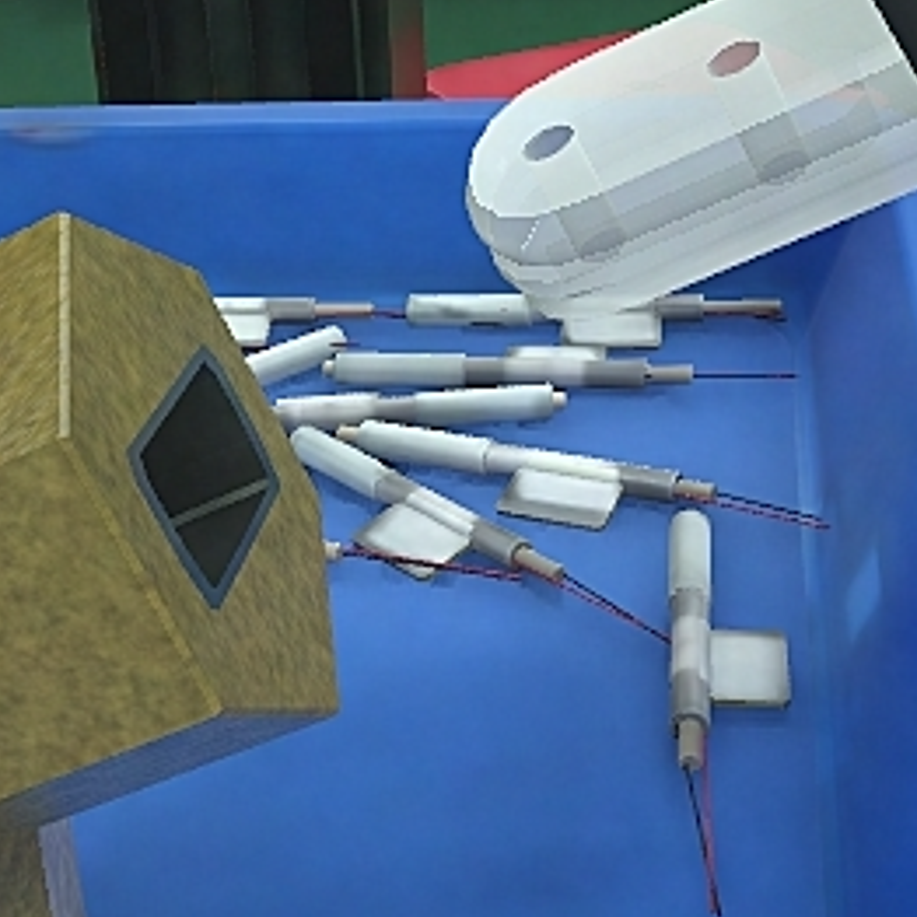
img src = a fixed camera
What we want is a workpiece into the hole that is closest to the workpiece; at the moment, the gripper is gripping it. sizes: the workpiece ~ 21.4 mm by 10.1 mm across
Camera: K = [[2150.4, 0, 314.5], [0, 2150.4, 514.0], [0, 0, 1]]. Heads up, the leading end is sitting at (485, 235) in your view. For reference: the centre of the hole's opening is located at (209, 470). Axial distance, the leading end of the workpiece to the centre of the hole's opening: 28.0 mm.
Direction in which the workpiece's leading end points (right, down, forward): [-0.88, 0.35, 0.33]
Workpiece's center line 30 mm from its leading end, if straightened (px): (865, 64)
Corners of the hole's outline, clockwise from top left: (206, 356), (273, 480), (212, 596), (135, 459)
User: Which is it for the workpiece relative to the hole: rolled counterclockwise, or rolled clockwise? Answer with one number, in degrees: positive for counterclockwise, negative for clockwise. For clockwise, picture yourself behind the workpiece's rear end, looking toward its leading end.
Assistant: 18
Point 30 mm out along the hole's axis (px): (551, 324)
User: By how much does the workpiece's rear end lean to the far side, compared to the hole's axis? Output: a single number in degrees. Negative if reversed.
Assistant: 0
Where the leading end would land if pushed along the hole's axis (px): (171, 376)
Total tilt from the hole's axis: 0 degrees
